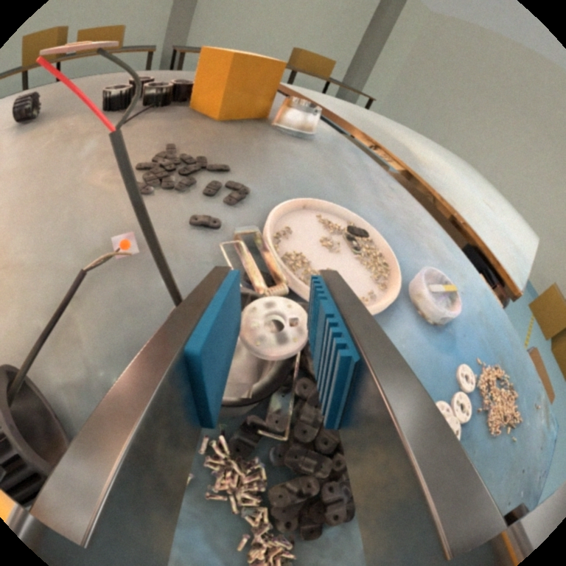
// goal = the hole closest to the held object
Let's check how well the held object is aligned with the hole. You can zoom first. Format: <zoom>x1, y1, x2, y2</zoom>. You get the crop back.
<zoom>110, 200, 380, 470</zoom>
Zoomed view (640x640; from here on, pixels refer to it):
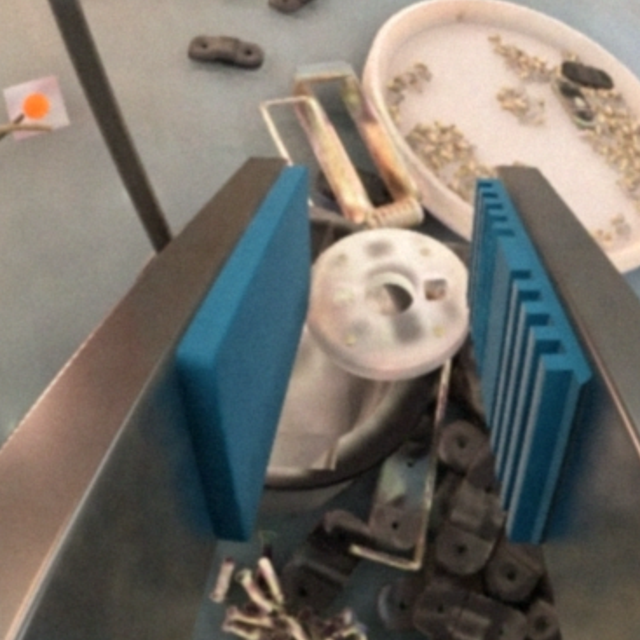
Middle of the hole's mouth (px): [285, 329]
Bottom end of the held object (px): [388, 303]
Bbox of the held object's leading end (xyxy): [304, 237, 472, 380]
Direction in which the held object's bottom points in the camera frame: [-0.04, 0.68, 0.74]
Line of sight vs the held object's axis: 32 degrees
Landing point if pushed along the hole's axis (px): [374, 326]
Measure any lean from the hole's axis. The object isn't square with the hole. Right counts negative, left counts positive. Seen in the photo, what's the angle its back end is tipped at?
16°
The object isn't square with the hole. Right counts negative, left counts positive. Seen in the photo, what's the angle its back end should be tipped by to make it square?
-16°
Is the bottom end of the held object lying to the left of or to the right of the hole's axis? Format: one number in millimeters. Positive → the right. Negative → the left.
12.6
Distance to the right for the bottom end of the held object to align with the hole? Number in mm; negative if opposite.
-12.6
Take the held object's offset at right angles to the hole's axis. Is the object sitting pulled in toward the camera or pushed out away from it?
Pushed out away from the camera, 7.6 mm.
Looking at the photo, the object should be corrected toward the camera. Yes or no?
Yes
